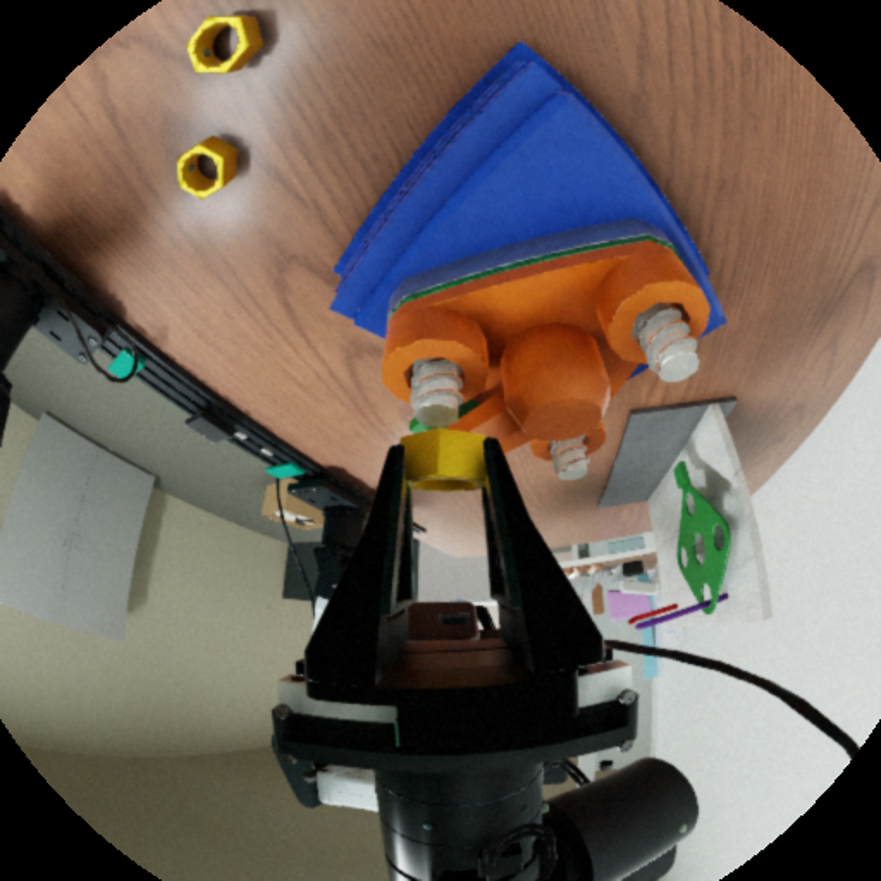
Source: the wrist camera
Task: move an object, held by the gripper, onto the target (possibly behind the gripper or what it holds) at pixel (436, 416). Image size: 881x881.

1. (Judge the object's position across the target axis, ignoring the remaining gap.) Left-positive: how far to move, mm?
3.3 mm

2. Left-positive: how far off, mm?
-3.3 mm

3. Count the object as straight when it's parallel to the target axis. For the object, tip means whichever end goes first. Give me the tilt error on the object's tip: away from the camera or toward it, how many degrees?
Toward the camera, 12°

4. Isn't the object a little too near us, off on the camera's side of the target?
No

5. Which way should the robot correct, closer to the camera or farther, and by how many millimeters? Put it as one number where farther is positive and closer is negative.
-3.8 mm
